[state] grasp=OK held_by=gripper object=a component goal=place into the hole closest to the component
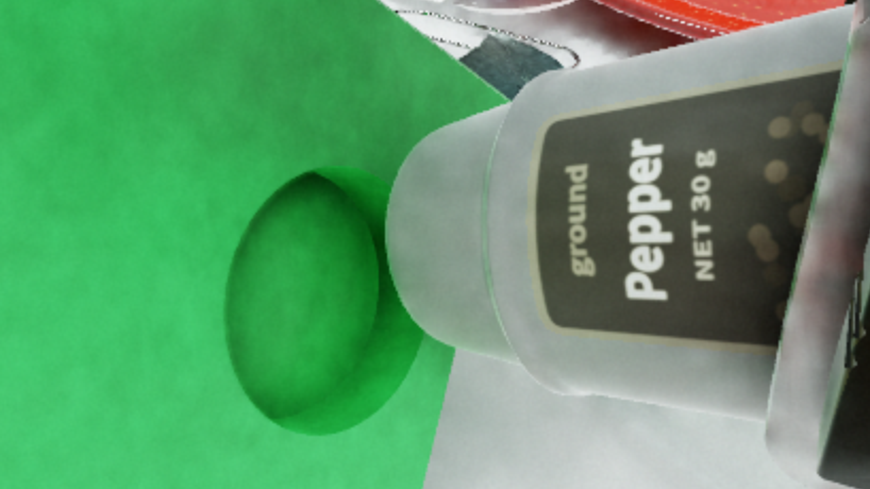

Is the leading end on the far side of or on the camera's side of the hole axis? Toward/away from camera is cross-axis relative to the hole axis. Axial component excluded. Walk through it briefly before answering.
Leading end at (436, 236), hole at (339, 299)
Gap along the axis ≈ 9.5 mm
Pushed straight in, it lands at (387, 233)
Its miss has a component of 40.9 px away from the camera
Scale that way ≈ 5.27 px/mm
Offset = 40.9 / 5.27 = 7.8 mm
Answer: far side

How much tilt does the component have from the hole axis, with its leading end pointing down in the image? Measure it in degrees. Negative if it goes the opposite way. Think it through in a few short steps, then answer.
Leading end at (436, 236)
30 mm back along its center line: (650, 228)
If it were straight, that would be at (637, 247)
The difference has a component of 21.9 px up in the image
At about 8.86 px/mm, that's 21.9 / 8.86 = 2.5 mm
Its tail end leans asin(2.5 / 30) = 5° that way, so its leading end points down in the image
Answer: 5

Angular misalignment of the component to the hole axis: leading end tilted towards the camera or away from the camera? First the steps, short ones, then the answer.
If it were straight, the component would be seen about 48° from end-on
It's seen about 55° from end-on
Its tail end leans 55 - 48 = 7° away from the camera, so its leading end points towards the camera
Answer: towards

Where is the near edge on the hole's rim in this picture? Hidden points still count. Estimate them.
(224, 293)

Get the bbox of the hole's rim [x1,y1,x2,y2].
[224, 166, 429, 435]

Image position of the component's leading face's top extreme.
(439, 143)

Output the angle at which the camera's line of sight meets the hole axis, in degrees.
42 degrees

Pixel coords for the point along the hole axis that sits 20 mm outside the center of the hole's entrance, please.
(451, 315)

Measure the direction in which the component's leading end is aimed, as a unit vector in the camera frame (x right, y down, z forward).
[-0.82, 0.04, 0.57]
